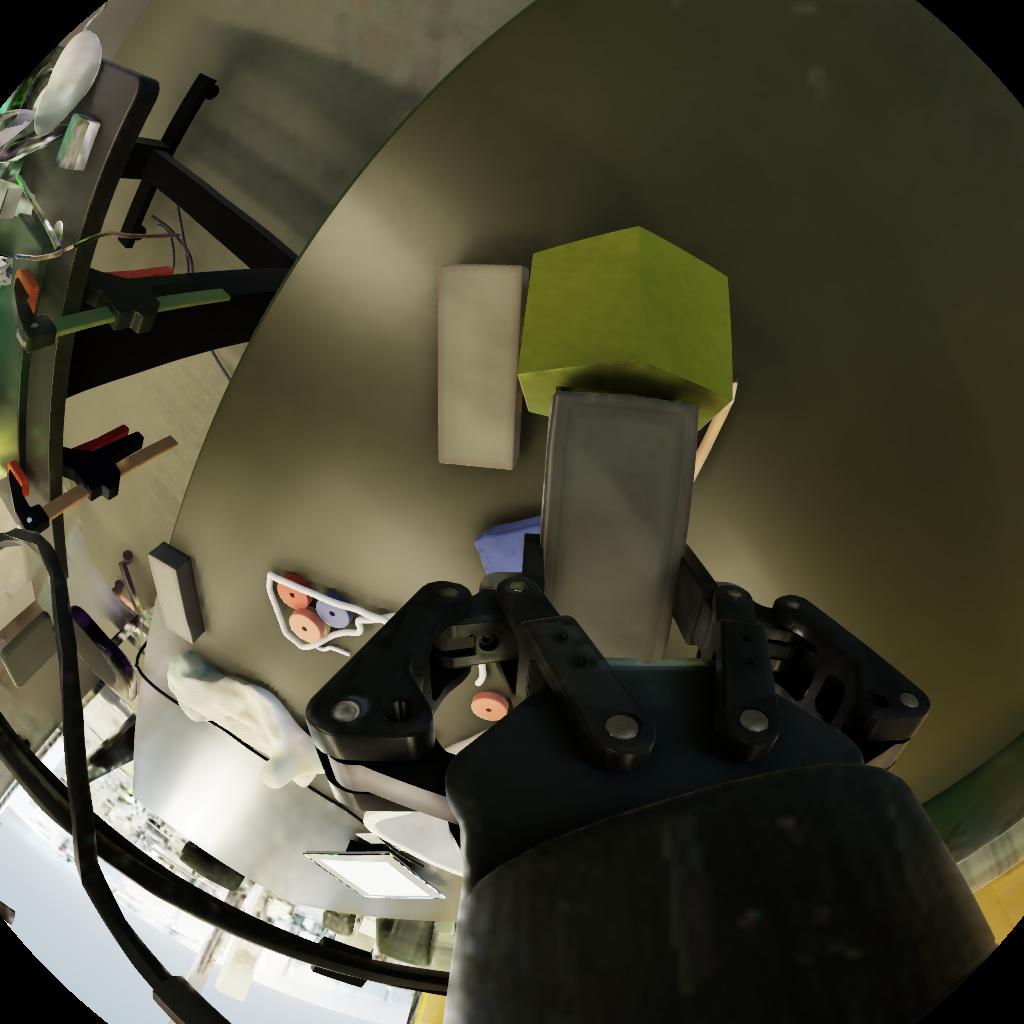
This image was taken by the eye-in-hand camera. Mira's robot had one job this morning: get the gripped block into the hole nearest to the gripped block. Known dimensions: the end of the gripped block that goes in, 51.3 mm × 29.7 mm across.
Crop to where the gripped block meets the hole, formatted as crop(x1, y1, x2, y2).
crop(380, 220, 840, 680)
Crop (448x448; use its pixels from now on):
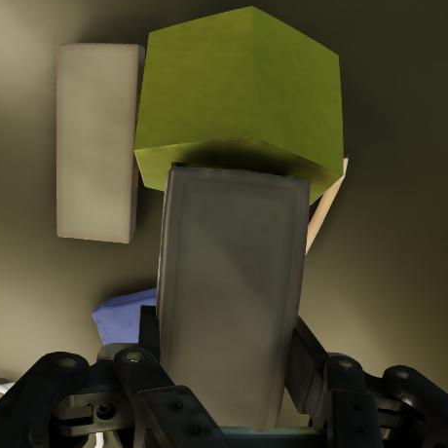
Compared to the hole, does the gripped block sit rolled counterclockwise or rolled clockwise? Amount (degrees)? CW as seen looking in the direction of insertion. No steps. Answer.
clockwise, 6°
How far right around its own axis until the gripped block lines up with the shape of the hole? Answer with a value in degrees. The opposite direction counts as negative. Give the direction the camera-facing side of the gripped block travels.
-6
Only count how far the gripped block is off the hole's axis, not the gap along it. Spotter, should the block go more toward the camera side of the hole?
No
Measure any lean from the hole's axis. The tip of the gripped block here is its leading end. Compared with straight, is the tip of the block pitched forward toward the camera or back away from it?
The tip is pitched forward toward the camera.
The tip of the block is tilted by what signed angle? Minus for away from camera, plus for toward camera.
+14°
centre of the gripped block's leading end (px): [234, 173]
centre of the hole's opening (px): [234, 180]
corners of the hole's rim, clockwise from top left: [170, 161], [304, 177], [286, 198], [172, 185]
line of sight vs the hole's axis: 72°
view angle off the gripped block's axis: 84°
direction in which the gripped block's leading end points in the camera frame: [0.07, -0.98, -0.17]
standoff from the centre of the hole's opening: 5.4 mm
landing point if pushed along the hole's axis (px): [235, 159]
